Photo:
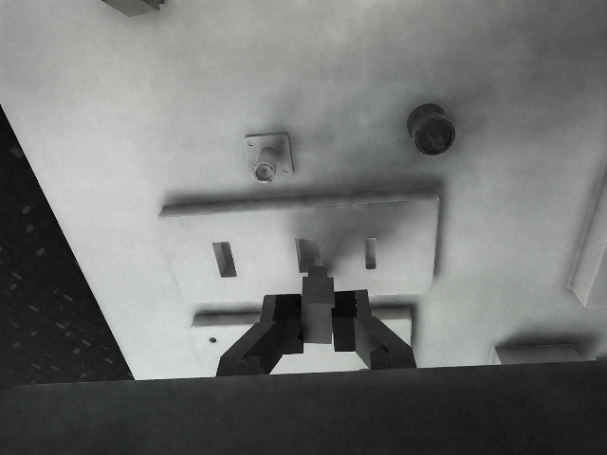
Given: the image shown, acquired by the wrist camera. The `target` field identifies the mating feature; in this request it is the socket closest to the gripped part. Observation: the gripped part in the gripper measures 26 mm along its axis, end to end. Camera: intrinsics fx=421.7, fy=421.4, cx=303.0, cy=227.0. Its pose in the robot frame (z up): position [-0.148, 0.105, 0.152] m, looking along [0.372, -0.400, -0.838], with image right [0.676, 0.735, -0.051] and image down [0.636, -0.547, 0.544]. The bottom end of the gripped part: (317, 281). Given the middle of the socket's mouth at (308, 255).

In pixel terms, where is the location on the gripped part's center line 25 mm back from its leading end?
(317, 322)
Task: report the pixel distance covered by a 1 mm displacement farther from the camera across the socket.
1.8
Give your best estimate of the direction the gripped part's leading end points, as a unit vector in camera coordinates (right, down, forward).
[0.03, -0.53, 0.85]
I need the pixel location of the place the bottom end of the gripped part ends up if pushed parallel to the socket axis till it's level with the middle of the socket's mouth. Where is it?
(317, 271)
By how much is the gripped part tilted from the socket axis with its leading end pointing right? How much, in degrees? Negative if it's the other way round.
-1
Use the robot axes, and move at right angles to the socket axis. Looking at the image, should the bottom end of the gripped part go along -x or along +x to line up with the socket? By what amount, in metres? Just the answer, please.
-x, 0.0089 m
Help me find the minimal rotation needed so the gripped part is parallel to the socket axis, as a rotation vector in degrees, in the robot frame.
[2, 0, 0]
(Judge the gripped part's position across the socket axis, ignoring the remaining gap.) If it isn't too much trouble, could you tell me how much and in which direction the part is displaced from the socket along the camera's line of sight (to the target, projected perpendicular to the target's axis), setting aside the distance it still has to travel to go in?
8.4 mm away from the camera
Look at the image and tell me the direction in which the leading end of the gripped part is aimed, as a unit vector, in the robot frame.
[0.00, -0.03, -1.00]
